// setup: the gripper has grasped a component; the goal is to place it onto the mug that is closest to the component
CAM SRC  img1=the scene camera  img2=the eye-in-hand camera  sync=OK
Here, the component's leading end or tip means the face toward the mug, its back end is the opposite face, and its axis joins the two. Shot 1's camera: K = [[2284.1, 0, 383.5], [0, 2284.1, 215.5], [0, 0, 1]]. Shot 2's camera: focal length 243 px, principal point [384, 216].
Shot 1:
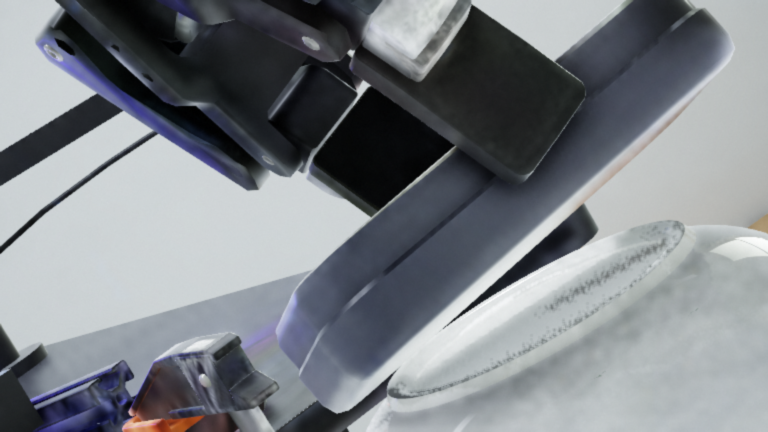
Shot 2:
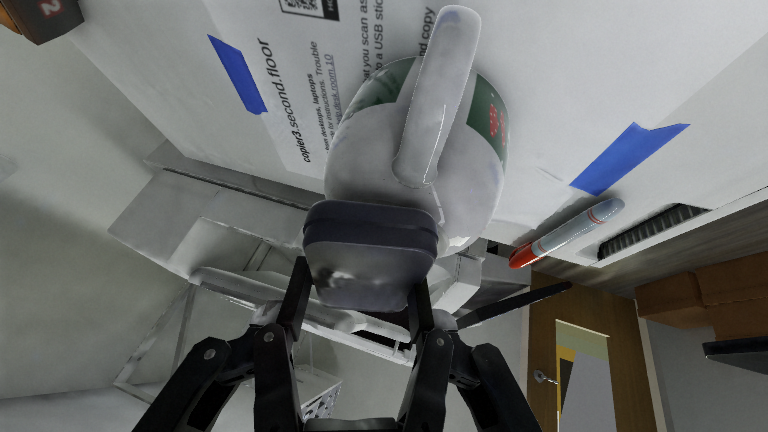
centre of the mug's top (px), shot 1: [534, 307]
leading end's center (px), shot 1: [536, 238]
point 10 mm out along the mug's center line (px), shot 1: [509, 263]
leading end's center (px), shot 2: [368, 253]
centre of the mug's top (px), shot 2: [391, 236]
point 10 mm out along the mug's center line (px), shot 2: [386, 251]
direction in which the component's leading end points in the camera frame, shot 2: [0.02, -0.81, 0.59]
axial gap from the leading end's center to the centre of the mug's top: 13 mm
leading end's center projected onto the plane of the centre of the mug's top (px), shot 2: [375, 234]
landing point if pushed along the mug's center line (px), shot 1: [569, 296]

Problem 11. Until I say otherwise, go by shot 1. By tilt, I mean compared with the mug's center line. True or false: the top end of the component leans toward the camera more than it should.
False

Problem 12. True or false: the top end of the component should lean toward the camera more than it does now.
True

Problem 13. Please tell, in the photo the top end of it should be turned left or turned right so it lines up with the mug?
right

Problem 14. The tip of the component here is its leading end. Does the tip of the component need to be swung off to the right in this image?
No.

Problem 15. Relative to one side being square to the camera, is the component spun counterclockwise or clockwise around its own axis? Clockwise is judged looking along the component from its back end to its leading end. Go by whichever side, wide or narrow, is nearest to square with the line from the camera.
counterclockwise

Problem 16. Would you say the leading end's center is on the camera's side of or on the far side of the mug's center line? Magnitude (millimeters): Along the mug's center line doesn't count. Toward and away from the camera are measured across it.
camera's side, 8 mm

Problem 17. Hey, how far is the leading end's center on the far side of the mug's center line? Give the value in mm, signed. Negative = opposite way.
-8

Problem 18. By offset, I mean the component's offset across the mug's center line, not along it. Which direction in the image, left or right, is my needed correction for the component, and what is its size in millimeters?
Left, 7 mm

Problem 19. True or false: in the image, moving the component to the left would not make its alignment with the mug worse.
True

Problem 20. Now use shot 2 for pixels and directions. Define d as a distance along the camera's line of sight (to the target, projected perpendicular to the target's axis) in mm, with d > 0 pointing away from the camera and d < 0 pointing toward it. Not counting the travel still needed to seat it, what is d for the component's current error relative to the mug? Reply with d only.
4

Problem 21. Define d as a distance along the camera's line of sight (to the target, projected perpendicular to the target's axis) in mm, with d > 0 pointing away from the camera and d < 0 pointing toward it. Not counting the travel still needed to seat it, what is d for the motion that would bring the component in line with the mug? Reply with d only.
-4
